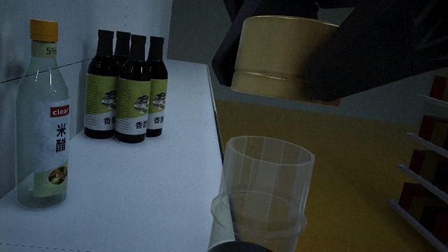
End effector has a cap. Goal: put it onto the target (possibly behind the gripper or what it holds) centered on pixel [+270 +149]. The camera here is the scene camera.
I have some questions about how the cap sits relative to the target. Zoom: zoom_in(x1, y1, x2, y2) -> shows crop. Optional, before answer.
zoom_in(150, 0, 370, 220)
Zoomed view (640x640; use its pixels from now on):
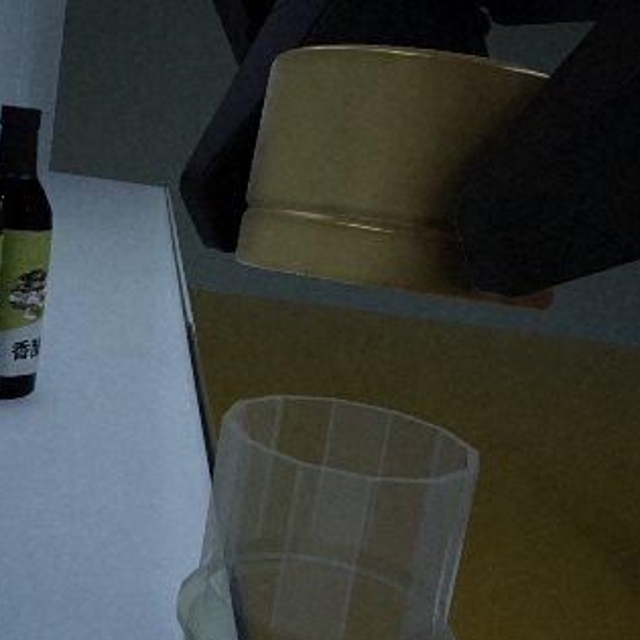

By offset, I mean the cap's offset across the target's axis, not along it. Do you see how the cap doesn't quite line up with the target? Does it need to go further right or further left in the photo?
It needs to go further left.

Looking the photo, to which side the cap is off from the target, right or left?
Right

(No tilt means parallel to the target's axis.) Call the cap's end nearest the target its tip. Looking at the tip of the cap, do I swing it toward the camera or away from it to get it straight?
Away

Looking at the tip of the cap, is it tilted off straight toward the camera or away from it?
Toward
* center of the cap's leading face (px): (390, 285)
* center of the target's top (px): (351, 434)
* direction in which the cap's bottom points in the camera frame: [-0.15, 0.98, 0.12]
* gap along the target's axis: 19 mm
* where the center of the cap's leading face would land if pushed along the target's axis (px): (361, 438)
